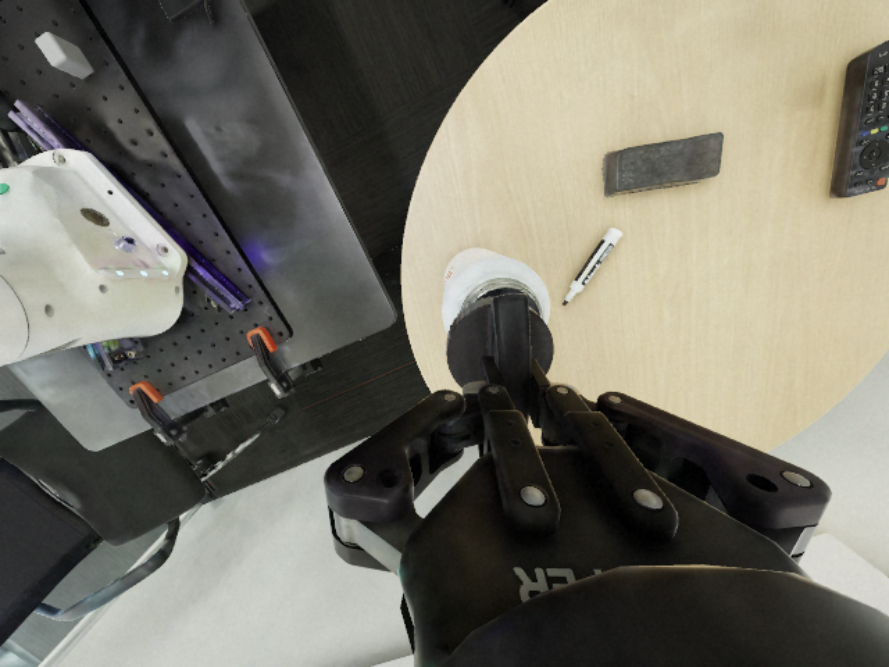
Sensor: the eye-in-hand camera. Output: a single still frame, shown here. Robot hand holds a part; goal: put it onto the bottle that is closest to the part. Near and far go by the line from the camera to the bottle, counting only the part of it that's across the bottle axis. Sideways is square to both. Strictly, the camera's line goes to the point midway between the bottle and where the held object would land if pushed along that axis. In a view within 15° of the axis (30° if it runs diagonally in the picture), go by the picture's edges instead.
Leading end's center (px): (495,343)
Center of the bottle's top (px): (503,324)
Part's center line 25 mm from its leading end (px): (501,357)
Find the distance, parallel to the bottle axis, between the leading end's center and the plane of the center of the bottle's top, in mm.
Unclear at this size: roughly 5 to 28 mm. A closer look would settle it.
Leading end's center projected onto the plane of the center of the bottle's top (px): (492,337)
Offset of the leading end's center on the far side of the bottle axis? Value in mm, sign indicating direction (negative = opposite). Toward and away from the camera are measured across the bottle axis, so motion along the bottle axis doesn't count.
5
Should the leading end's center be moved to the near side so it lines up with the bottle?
Yes
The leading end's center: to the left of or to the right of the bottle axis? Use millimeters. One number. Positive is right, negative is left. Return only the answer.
-11
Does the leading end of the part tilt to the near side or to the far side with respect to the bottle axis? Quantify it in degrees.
0°
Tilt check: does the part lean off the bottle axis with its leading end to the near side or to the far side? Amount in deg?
0°
